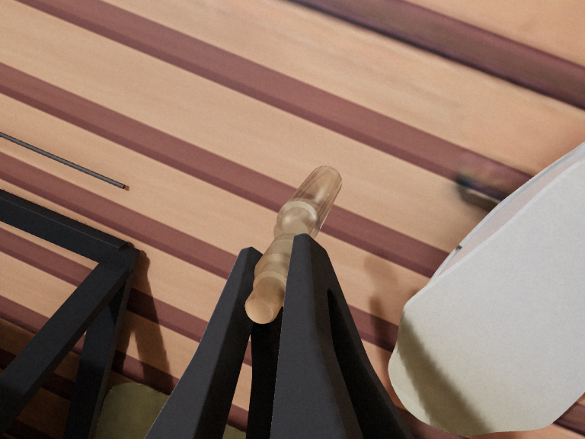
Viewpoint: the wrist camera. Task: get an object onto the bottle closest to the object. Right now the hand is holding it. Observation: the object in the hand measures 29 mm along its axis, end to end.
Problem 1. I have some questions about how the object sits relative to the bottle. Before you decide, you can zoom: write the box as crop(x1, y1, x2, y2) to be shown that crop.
crop(200, 210, 340, 350)
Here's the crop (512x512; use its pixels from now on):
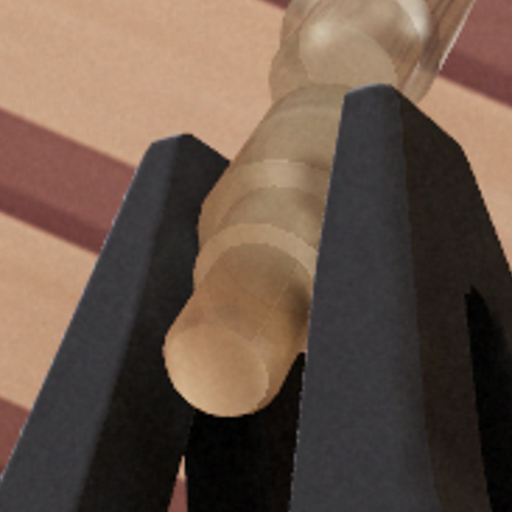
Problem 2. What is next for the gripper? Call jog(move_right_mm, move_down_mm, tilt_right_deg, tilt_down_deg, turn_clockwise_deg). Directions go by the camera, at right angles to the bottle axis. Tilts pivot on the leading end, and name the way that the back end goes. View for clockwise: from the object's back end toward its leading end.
jog(-1.3, -5.0, 3, -6, 0)
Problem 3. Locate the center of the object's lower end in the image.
(338,165)
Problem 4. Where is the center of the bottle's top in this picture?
(333,86)
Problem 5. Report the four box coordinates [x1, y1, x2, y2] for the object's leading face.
[253, 83, 426, 243]
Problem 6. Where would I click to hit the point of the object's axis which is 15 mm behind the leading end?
(281,261)
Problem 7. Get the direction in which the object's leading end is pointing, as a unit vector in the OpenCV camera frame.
[0.27, -0.39, 0.88]
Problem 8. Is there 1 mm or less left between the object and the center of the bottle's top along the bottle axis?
no
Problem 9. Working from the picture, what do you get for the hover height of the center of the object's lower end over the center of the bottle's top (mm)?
4.0
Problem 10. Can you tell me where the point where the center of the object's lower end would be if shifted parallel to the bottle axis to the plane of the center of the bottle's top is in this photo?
(349,147)
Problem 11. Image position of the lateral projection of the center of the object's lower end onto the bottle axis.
(321,103)
